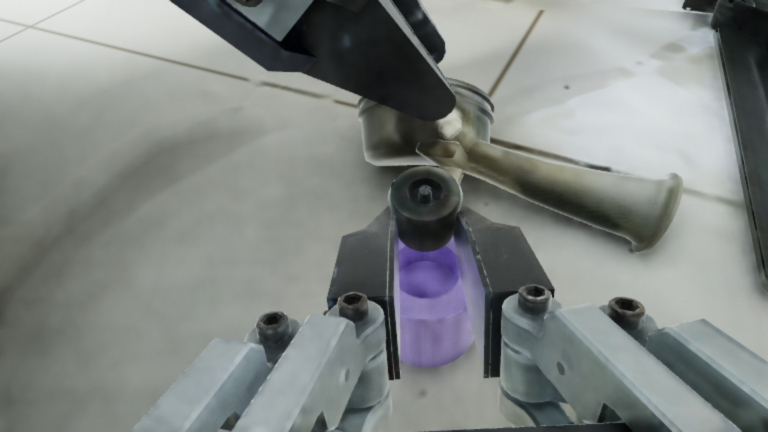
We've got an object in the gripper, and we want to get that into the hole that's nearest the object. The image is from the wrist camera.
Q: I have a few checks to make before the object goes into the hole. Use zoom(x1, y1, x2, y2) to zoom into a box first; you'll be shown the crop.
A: zoom(320, 160, 500, 340)
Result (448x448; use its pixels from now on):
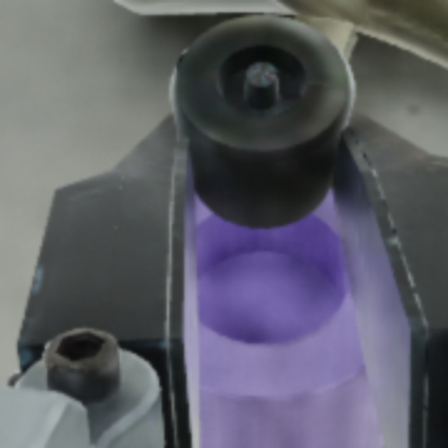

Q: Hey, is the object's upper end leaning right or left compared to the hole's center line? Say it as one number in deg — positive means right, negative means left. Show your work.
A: Bottom at [261, 172]
20 mm back along its center line: [261, 73]
If it were straight, that would be at [259, 57]
The difference has a component of 2.1 px right
At about 9.1 px/mm, that's 2.1 / 9.1 = 0.2 mm
Its upper end leans asin(0.2 / 20) = 1° that way, so its bottom points left
Answer: 1

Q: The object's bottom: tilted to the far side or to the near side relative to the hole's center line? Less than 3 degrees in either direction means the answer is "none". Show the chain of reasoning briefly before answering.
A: Bottom at [261, 172]
20 mm back along its center line: [261, 73]
If it were straight, that would be at [259, 57]
The difference has a component of 15.1 px to the near side
At about 6.38 px/mm, that's 15.1 / 6.38 = 2.4 mm
Its upper end leans asin(2.4 / 20) = 7° that way, so its bottom points to the far side
Answer: Far side
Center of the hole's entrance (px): [262, 269]
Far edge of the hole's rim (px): [261, 201]
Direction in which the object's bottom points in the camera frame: [0.07, 0.57, 0.82]
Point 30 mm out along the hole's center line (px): [259, 117]
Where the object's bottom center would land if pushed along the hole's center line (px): [263, 253]
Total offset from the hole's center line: 2.6 mm
